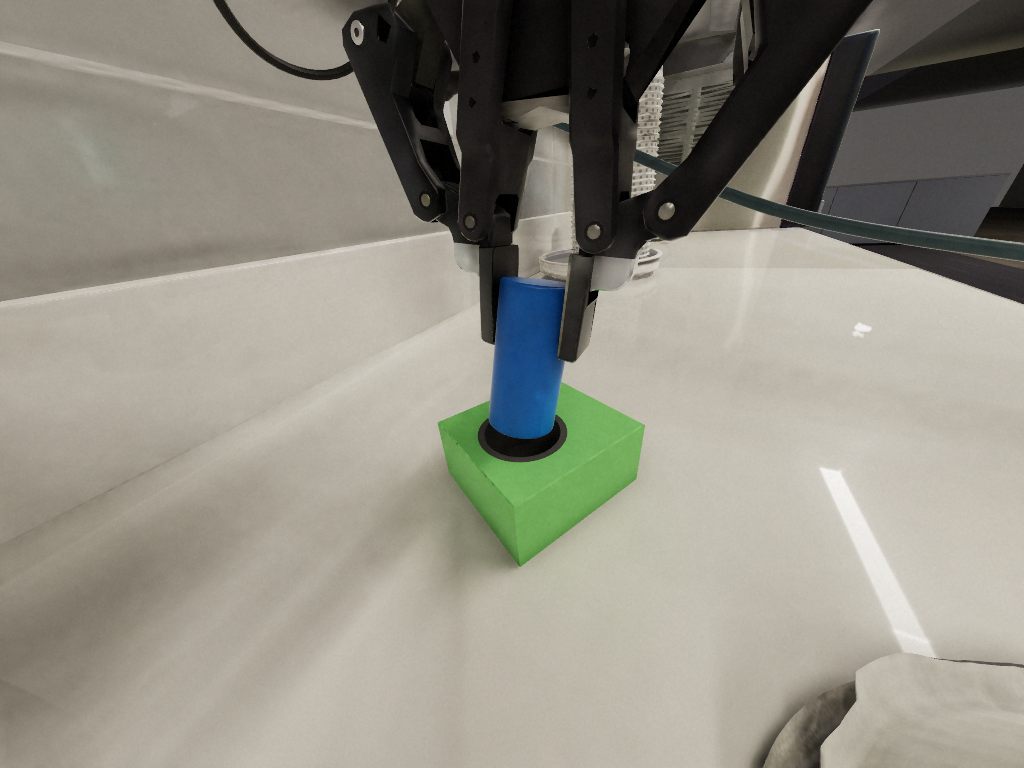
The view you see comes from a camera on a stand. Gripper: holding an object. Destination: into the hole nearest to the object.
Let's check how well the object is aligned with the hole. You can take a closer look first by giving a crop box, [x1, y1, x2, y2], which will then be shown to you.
[380, 230, 630, 480]
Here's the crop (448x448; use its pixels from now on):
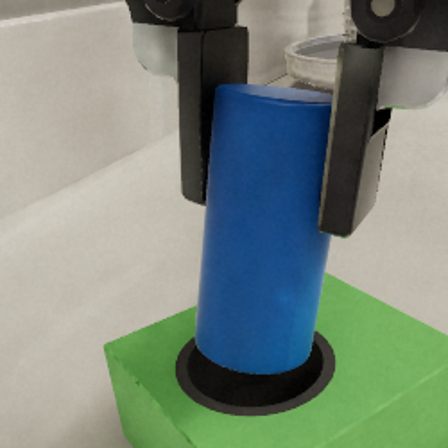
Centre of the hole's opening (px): (254, 359)
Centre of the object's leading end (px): (252, 343)
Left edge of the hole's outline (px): (187, 364)
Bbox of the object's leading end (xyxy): [194, 315, 310, 376]
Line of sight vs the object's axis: 60 deg
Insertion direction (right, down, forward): [0.07, 0.87, 0.49]
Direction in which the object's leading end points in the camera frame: [-0.10, 0.91, 0.40]
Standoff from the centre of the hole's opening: 5 mm
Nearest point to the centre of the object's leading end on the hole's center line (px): (253, 343)

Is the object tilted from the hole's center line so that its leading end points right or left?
Left

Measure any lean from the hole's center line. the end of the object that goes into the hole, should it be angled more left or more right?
right

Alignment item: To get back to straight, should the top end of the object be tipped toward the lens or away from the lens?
The top end should be tipped 6° toward the lens.

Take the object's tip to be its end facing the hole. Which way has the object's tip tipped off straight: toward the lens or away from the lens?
Toward the lens, by 6°.
